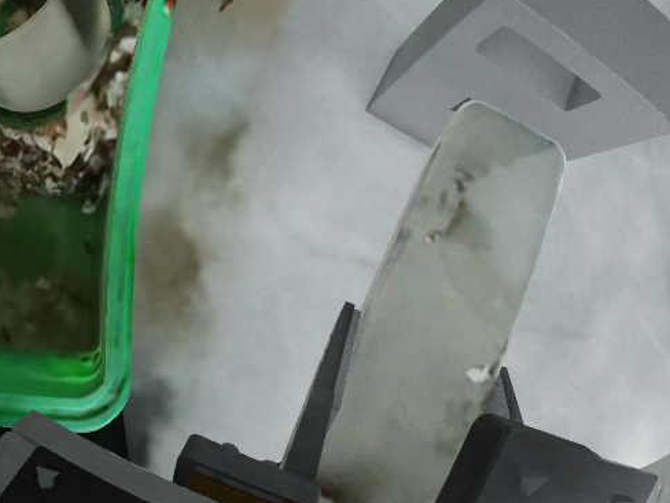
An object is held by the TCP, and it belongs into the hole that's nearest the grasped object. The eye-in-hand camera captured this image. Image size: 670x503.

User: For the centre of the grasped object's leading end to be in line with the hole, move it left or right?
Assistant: Right
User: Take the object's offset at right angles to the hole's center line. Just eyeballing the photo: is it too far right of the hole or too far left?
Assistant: It's too far left.
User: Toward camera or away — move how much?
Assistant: 12.5 mm toward the camera.
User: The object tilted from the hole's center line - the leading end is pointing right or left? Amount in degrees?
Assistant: 1° left
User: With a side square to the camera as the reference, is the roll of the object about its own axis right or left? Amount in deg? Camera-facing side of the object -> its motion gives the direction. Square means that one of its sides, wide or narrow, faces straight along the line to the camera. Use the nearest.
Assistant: 14° right
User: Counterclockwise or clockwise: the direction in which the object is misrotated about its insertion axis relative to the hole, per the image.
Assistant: counterclockwise
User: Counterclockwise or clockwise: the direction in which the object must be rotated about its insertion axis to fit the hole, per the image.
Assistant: clockwise
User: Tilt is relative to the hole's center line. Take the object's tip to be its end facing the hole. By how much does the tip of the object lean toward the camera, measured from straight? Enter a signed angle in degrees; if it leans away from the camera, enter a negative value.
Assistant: -7°
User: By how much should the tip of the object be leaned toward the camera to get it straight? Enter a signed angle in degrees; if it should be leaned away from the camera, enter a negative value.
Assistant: 7°
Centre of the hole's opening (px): x=538, y=71
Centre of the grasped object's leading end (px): x=508, y=133
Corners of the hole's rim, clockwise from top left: x=472, y=48, x=504, y=23, x=604, y=96, x=566, y=112
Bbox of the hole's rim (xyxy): [472, 23, 604, 112]
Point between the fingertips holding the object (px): x=421, y=351
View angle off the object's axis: 57°
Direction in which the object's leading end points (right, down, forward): [0.36, -0.89, 0.28]
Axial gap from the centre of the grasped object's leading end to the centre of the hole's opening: 25.9 mm
